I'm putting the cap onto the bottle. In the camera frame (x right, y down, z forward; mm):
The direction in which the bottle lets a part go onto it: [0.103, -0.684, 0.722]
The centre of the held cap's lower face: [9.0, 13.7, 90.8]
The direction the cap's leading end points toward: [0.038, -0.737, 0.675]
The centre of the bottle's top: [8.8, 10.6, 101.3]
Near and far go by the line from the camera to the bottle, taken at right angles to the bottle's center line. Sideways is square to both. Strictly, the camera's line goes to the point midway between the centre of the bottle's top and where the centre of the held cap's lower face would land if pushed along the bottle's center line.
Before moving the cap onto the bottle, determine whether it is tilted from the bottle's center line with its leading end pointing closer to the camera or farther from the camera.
Closer
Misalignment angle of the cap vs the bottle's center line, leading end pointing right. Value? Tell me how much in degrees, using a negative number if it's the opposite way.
-3.6
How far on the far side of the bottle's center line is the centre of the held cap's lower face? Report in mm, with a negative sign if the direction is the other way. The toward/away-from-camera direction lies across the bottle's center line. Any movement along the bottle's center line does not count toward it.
-4.9
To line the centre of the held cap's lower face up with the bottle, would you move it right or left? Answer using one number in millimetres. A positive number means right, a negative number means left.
-1.4
